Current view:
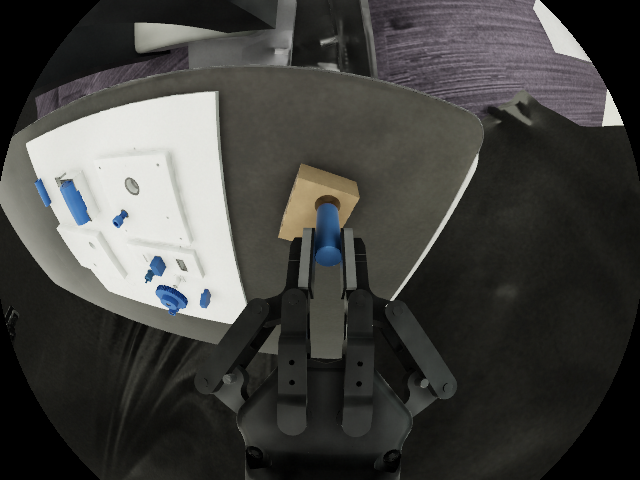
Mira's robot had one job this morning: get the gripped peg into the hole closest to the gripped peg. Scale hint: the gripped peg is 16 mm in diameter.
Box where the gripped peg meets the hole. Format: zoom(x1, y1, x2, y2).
zoom(290, 170, 390, 270)
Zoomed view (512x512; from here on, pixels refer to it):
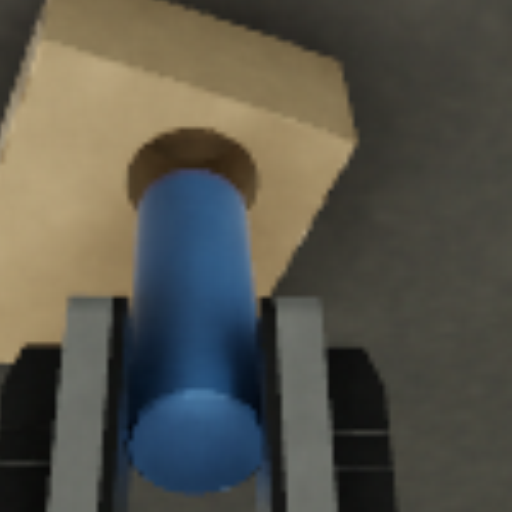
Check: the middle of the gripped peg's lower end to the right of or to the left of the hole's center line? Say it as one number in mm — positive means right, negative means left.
0
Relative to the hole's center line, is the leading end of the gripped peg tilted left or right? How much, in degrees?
0 degrees
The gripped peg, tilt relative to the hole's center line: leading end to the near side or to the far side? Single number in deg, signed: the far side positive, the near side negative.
6
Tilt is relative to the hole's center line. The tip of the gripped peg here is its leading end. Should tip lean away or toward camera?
toward
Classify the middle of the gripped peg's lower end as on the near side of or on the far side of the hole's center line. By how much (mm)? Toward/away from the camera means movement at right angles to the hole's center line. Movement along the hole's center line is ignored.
0 mm
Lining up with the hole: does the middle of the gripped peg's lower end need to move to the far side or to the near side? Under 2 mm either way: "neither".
neither
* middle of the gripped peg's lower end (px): (191, 214)
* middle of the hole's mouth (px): (192, 183)
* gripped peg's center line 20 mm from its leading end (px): (193, 293)
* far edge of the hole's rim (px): (192, 236)
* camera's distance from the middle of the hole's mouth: 17.4 cm
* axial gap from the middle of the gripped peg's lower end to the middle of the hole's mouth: 8 mm
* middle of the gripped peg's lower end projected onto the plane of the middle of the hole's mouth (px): (191, 184)
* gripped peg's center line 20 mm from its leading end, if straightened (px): (192, 305)
